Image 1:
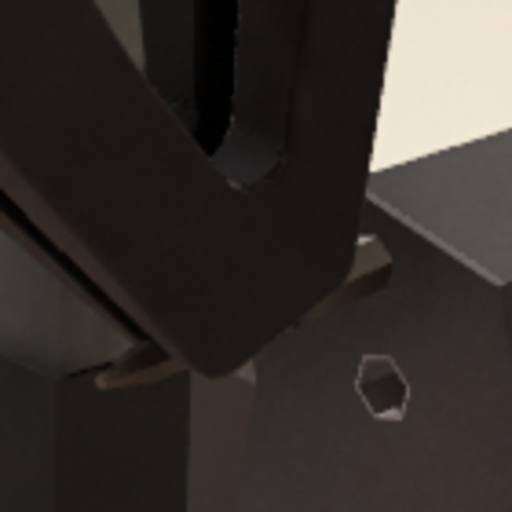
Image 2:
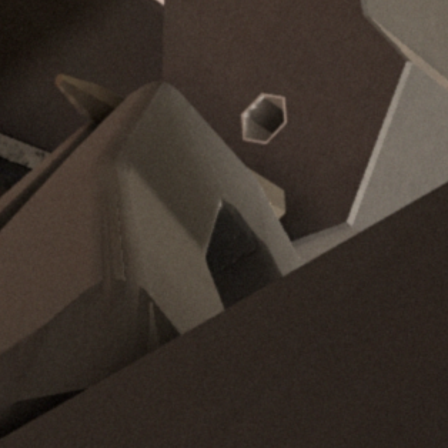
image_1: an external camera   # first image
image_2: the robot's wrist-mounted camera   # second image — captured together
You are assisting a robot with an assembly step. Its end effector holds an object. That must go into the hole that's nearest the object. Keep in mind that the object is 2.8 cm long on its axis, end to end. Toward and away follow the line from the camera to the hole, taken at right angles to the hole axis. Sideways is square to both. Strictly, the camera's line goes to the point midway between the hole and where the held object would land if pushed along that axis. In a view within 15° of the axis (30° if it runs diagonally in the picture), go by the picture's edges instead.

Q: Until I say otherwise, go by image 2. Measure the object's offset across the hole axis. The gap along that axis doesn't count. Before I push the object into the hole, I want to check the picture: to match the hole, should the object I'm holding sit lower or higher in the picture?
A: higher
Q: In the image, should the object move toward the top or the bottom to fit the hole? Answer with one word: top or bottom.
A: top
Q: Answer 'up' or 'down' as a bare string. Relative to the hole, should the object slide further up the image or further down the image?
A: up
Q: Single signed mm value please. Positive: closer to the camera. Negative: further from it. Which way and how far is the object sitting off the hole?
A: 9.3
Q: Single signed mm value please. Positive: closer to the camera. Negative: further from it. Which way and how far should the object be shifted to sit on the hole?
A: -9.3
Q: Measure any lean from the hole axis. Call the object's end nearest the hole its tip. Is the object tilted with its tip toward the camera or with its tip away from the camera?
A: It's tilted 4° with its tip toward the camera.
